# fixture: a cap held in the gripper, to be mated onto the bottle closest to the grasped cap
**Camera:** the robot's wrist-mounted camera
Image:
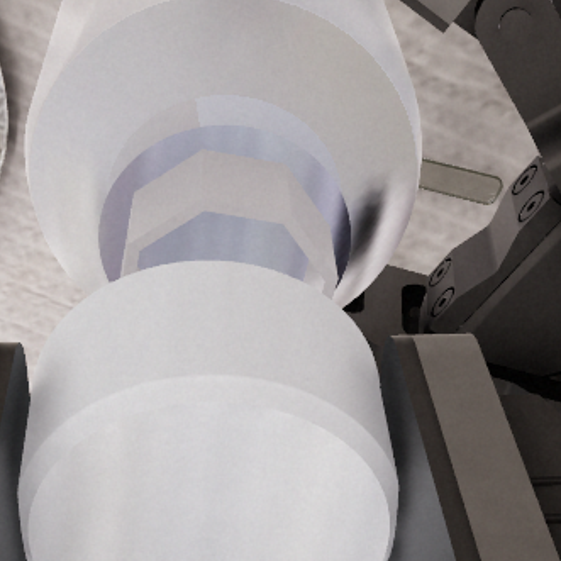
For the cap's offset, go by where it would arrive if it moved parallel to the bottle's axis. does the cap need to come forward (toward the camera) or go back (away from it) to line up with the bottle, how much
back, 9 mm
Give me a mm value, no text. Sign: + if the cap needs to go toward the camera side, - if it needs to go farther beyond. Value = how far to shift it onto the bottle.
-9
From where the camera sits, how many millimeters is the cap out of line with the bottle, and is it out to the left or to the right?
2 mm, to the left
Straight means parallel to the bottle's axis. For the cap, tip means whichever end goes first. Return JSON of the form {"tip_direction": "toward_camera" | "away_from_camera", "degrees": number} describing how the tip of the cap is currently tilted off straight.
{"tip_direction": "toward_camera", "degrees": 4}
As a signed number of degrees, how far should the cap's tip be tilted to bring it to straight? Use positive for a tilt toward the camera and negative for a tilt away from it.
-4°
